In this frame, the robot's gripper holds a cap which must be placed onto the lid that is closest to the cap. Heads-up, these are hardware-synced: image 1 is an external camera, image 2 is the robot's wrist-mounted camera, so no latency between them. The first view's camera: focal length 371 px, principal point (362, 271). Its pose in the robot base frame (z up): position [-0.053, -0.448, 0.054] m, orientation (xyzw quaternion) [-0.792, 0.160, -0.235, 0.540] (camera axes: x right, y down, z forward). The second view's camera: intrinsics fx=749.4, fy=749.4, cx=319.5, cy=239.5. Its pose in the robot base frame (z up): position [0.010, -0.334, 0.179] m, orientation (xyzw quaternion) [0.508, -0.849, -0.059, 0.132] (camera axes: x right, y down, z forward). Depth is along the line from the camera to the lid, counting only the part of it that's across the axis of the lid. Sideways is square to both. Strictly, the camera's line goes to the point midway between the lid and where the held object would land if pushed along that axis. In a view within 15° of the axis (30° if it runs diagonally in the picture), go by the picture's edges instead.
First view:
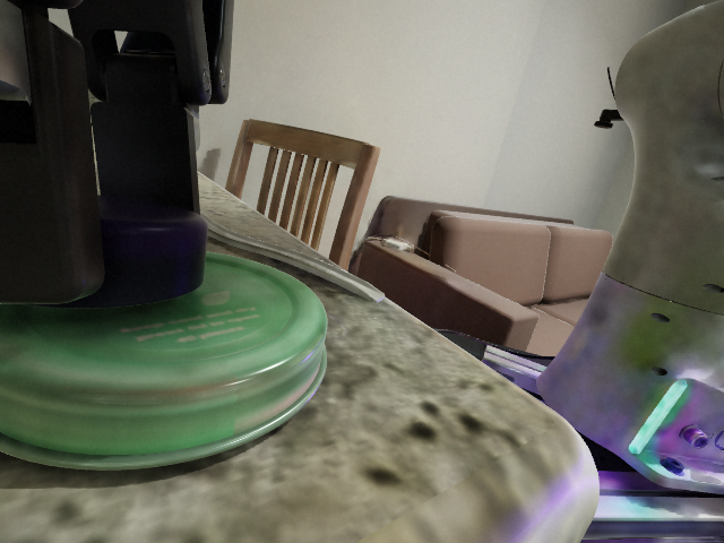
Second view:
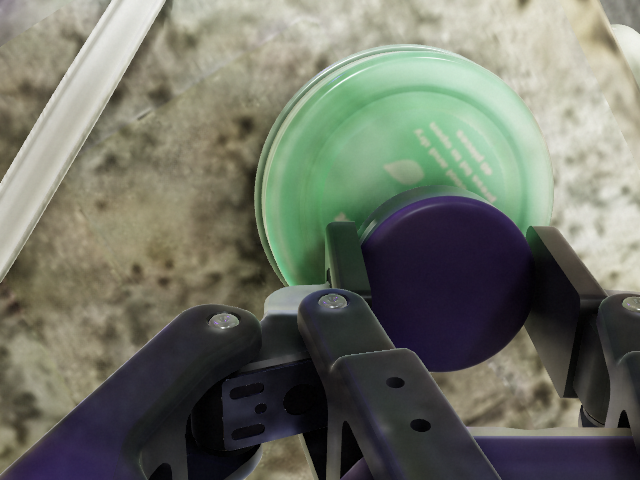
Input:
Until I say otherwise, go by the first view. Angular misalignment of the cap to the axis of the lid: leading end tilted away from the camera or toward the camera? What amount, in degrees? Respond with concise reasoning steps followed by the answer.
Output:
Leading end at (100, 276)
10 mm back along its center line: (101, 229)
If it were straight, that would be at (99, 230)
The difference has a component of 1.5 px away from the camera
At about 1.43 px/mm, that's 1.5 / 1.43 = 1.0 mm
Its rear end leans asin(1.0 / 10) = 6° that way, so its leading end points toward the camera
Answer: 6° toward
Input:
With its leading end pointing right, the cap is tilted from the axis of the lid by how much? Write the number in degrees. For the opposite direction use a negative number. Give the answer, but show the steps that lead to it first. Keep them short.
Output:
Leading end at (100, 276)
10 mm back along its center line: (101, 229)
If it were straight, that would be at (99, 230)
The difference has a component of 1.3 px right
At about 6.0 px/mm, that's 1.3 / 6.0 = 0.2 mm
Its rear end leans asin(0.2 / 10) = 1° that way, so its leading end points left
Answer: -1
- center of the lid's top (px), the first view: (177, 295)
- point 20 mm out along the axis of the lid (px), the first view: (182, 208)
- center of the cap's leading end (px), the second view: (432, 269)
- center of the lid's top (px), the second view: (415, 205)
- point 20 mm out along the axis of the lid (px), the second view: (443, 224)
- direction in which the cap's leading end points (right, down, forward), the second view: [-0.06, -0.26, 0.96]
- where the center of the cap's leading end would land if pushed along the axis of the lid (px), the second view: (428, 265)
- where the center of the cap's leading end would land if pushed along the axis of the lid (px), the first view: (100, 290)
